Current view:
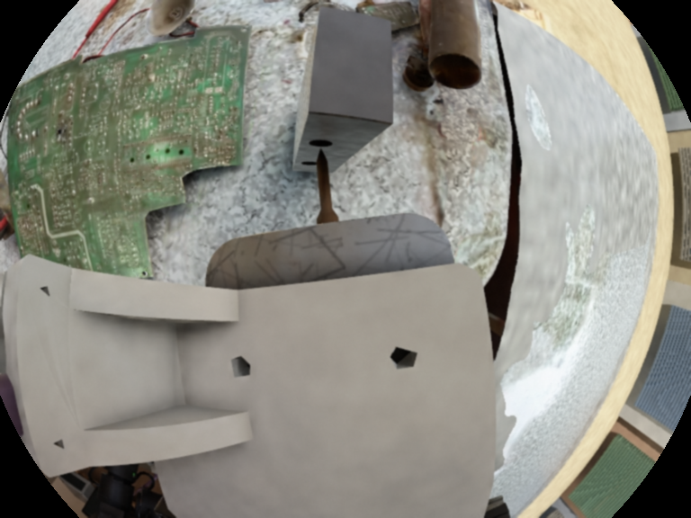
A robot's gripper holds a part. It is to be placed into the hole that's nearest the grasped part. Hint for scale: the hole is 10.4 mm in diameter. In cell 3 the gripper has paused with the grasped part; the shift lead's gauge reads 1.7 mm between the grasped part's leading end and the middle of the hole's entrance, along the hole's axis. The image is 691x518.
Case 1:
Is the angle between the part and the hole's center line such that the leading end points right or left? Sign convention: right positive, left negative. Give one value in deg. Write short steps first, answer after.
Leading end at (320, 146)
20 mm back along its center line: (324, 190)
If it were straight, that would be at (318, 191)
The difference has a component of 6.4 px right
At about 2.32 px/mm, that's 6.4 / 2.32 = 2.8 mm
Its tail end leans asin(2.8 / 20) = 8° that way, so its leading end points left
Answer: -8
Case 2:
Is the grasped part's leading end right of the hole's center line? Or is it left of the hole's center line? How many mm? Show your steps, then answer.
Leading end at (320, 146), hole at (320, 143)
Gap along the axis ≈ 1.7 mm
Pushed straight in, it lands at (320, 143)
Its miss has a component of 0.0 px right
Scale that way ≈ 2.28 px/mm
Offset = 0.0 / 2.28 = 0.0 mm
Answer: 0.0 mm
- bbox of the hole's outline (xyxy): [308, 139, 332, 146]
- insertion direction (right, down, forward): [0.04, -0.99, -0.15]
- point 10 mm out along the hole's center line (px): (319, 164)
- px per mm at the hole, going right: 2.3
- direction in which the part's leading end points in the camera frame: [-0.10, -0.98, -0.14]
